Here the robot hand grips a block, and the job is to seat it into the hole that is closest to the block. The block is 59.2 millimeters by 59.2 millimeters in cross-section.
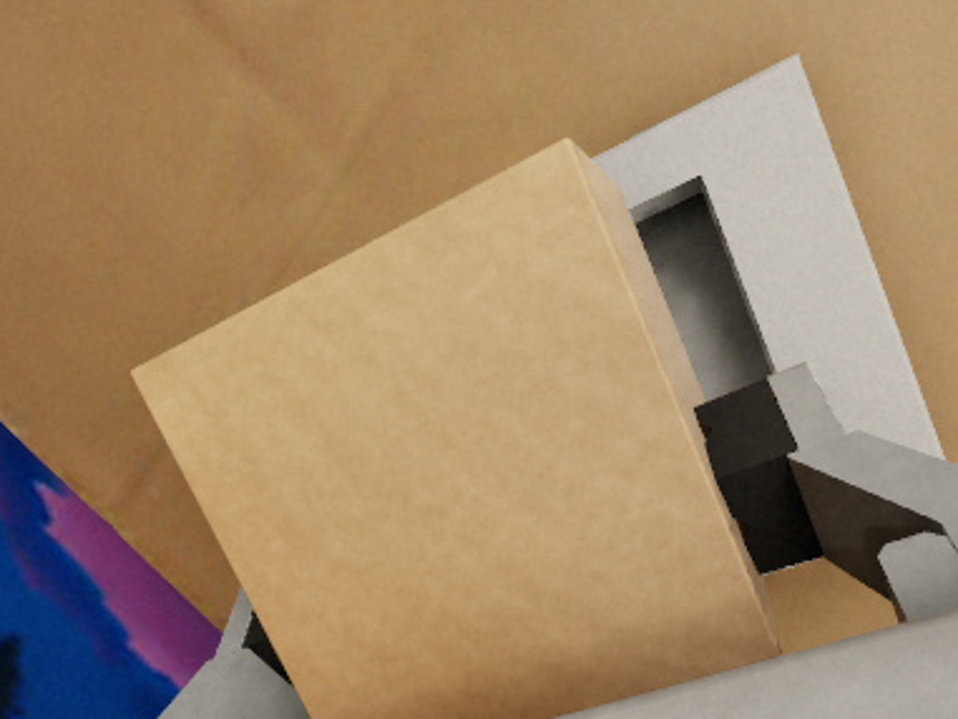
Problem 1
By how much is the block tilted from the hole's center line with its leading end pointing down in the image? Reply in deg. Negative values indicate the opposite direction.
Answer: -3
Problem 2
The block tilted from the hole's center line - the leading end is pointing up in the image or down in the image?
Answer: Up
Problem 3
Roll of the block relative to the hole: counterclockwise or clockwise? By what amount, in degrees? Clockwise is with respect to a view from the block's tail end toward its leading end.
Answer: 0°
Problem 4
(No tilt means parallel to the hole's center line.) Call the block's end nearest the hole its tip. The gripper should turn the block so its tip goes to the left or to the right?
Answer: So the tip goes to the right.
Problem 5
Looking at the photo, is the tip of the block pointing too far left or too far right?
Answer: It's pointing too far left.
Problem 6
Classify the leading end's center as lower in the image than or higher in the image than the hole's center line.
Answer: Lower
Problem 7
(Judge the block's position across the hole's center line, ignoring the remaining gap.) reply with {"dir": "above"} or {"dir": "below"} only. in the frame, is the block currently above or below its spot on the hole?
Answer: {"dir": "below"}
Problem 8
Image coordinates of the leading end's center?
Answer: (532, 410)
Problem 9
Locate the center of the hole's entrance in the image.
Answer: (609, 388)
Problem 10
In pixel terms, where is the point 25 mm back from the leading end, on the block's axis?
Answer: (502, 440)
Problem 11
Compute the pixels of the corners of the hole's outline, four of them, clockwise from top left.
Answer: (420, 308), (701, 174), (816, 475), (531, 570)
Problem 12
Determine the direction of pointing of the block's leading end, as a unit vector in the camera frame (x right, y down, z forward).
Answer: [0.24, -0.26, 0.93]
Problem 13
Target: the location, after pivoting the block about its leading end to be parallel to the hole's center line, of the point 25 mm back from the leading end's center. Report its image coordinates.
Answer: (498, 430)
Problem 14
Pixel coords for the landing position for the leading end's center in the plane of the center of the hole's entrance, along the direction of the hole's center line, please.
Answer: (548, 401)
